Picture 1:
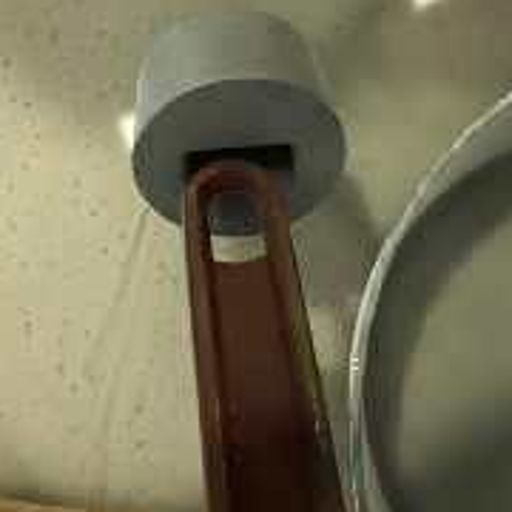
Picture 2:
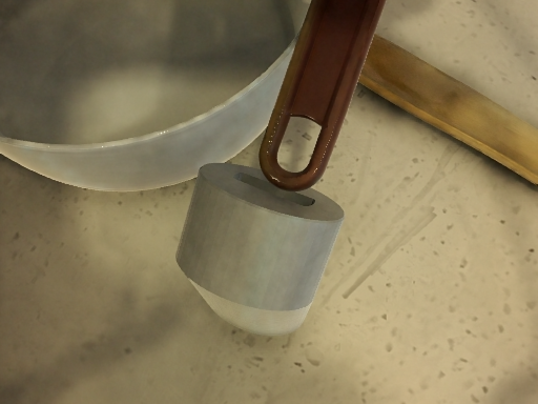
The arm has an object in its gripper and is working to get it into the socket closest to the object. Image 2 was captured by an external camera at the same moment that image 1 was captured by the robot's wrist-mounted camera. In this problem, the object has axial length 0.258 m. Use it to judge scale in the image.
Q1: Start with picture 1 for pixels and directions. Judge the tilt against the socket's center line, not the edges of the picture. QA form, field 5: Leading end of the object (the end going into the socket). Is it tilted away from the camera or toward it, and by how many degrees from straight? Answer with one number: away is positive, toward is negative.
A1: -14°
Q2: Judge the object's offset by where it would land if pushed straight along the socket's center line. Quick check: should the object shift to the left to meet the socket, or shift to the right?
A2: It should shift to the right.
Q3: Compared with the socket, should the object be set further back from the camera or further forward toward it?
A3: Further back
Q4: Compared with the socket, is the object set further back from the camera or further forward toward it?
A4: Further forward
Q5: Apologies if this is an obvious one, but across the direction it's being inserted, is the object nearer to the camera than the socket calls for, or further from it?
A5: nearer
